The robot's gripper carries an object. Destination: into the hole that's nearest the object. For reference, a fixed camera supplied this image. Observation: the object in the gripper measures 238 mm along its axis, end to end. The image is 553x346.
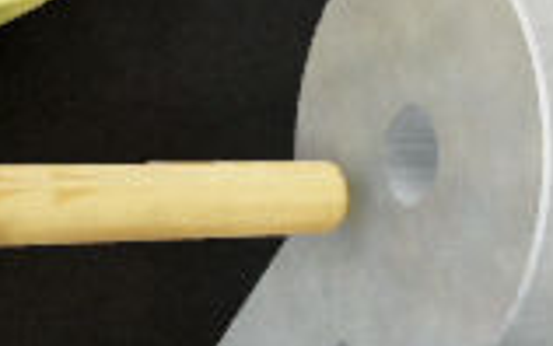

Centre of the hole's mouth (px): (410, 154)
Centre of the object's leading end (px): (336, 196)
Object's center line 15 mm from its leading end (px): (200, 200)
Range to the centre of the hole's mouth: 27.5 cm
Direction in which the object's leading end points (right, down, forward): [0.87, 0.03, 0.49]
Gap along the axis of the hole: 10.4 mm
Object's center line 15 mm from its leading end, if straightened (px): (206, 197)
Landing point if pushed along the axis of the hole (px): (423, 196)
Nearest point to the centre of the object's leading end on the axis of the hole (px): (324, 153)
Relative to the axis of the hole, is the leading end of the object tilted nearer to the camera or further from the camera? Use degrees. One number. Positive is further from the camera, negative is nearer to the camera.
-5
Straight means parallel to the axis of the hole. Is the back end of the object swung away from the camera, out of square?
Yes
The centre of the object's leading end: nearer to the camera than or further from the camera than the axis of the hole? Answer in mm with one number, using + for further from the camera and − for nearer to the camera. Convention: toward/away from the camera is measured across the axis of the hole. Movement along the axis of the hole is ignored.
-2.5
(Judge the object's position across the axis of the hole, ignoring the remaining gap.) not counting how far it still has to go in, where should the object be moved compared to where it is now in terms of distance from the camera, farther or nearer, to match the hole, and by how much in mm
farther, 2.5 mm
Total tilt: 6 degrees
